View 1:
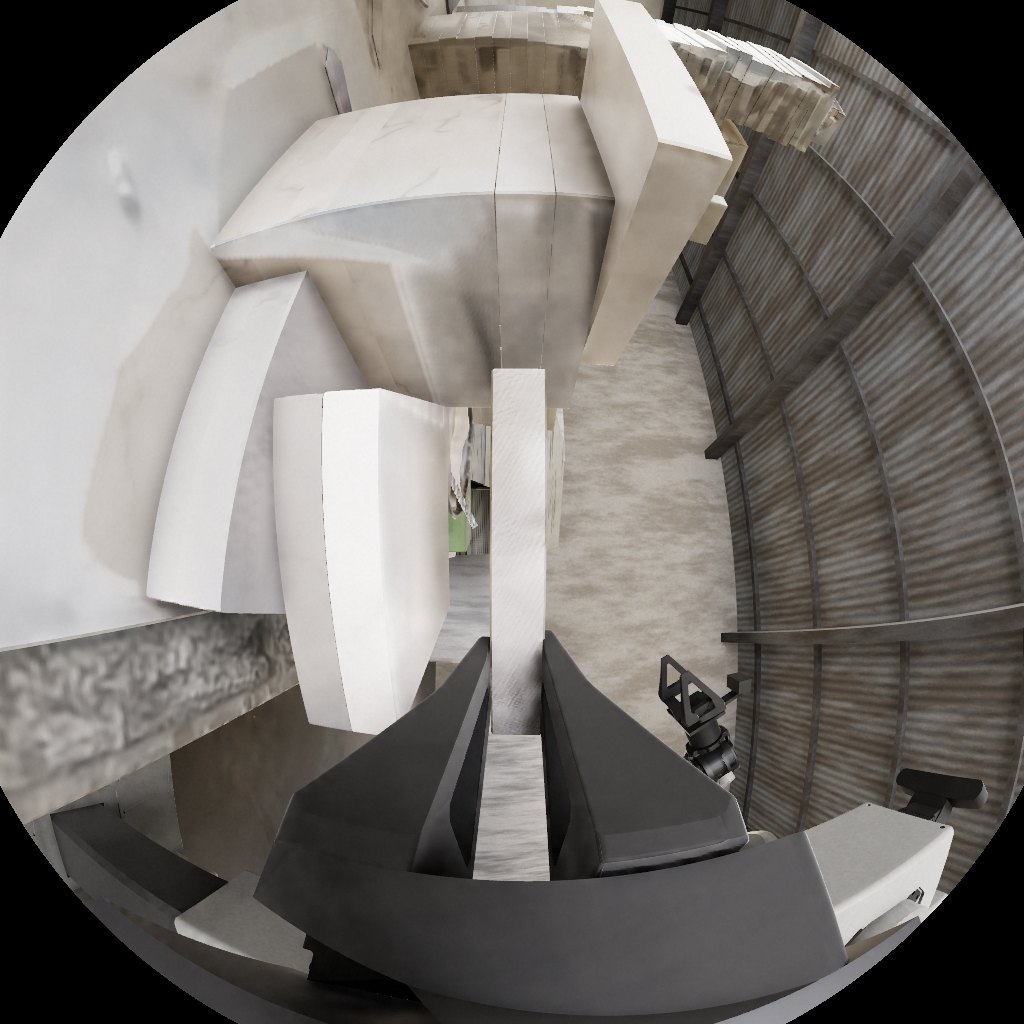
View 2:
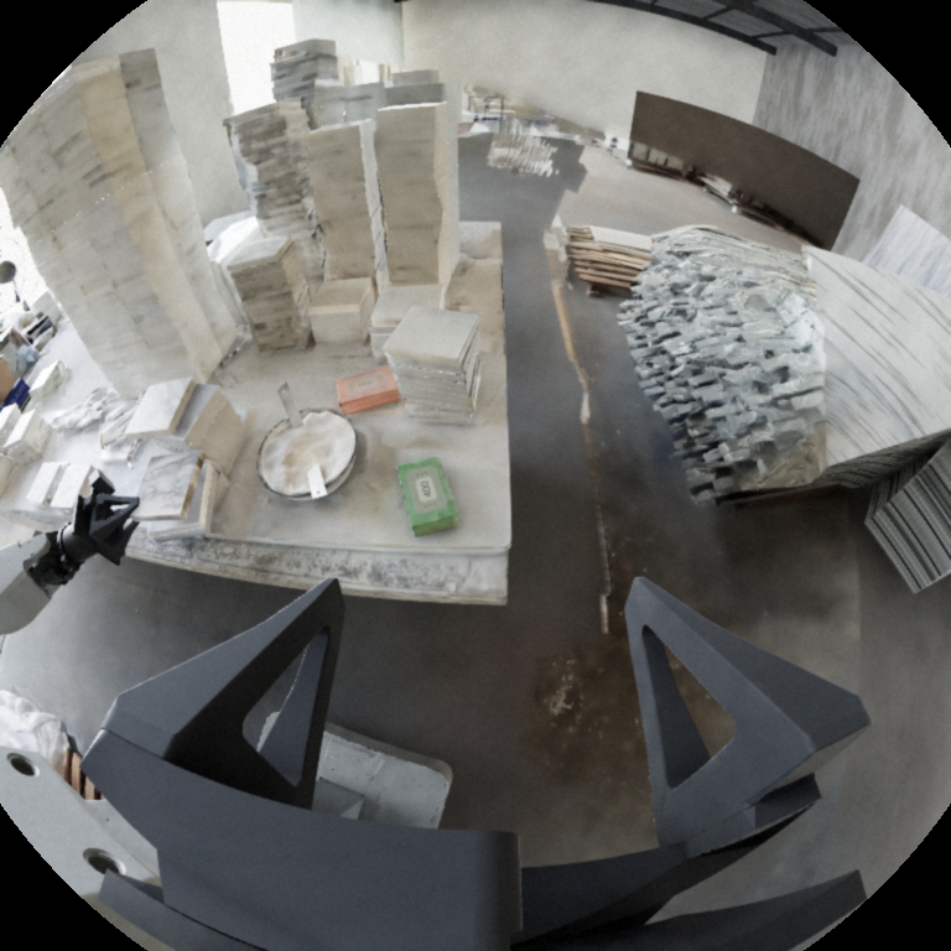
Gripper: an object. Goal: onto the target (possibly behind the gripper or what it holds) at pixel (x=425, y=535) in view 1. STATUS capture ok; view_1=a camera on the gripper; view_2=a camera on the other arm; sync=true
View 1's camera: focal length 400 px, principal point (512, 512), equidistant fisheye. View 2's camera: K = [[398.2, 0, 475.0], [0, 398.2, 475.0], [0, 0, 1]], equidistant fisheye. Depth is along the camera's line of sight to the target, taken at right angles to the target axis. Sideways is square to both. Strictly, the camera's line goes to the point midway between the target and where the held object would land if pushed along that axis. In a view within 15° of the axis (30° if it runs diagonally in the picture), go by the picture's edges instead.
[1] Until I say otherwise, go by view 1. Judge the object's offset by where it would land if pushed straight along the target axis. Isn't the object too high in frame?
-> No
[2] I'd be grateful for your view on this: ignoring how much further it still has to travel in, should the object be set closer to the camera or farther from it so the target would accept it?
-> closer
